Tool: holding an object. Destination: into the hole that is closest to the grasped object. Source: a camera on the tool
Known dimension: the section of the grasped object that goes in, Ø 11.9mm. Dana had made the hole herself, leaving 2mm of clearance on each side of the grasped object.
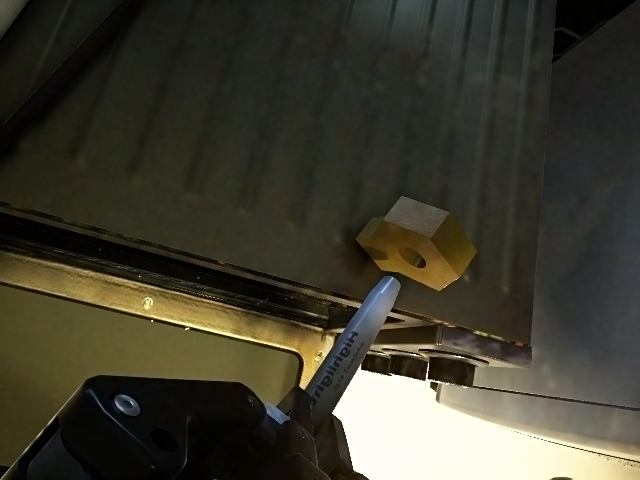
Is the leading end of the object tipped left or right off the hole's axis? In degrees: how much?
left, 4 degrees
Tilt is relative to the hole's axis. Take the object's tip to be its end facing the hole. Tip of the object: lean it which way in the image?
Right
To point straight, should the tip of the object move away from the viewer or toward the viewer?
toward
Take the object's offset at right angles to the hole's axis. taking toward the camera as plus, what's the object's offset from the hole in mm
+2 mm
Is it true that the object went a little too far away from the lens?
No
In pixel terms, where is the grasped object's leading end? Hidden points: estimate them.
[392, 282]
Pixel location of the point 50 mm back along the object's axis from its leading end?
[339, 366]
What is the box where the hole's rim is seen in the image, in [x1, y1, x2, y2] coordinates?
[398, 246, 426, 268]
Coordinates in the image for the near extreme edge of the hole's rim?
[416, 251]
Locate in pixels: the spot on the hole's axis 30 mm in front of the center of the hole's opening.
[378, 303]
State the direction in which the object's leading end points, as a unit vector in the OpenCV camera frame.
[0.53, -0.66, 0.53]
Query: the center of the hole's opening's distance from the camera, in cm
22.9 cm
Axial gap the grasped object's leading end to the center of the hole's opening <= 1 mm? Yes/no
no
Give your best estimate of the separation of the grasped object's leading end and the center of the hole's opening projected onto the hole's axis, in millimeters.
18 mm
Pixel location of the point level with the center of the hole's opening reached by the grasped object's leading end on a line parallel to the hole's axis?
[411, 255]
